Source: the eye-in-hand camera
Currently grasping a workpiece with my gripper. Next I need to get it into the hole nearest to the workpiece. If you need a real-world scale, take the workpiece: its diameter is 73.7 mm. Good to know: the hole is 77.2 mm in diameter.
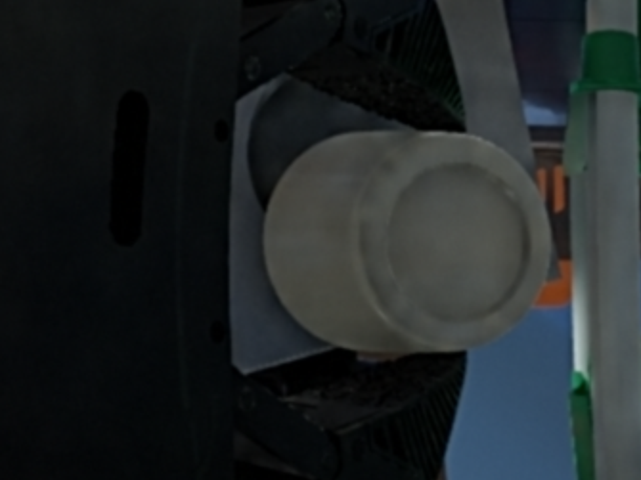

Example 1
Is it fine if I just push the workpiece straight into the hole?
Not yet. Swing the workpiece's tail end 4 deg left, pivoting on its leading end. Move the workpiece 5.8 mm left and 31.2 mm up in the image. Then guide it straight in.
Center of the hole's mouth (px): (353, 151)
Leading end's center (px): (369, 241)
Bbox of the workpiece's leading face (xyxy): [263, 133, 466, 350]
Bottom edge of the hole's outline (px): (347, 262)
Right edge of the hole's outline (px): (454, 161)
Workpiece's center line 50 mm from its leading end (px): (417, 242)
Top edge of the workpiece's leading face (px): (375, 133)

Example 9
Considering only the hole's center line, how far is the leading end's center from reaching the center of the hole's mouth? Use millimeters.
Can't tell exactly from nearly end-on: about 0 to 13 mm. A side view would settle it.
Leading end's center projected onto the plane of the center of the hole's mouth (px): (364, 241)
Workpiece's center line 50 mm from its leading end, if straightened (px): (404, 241)
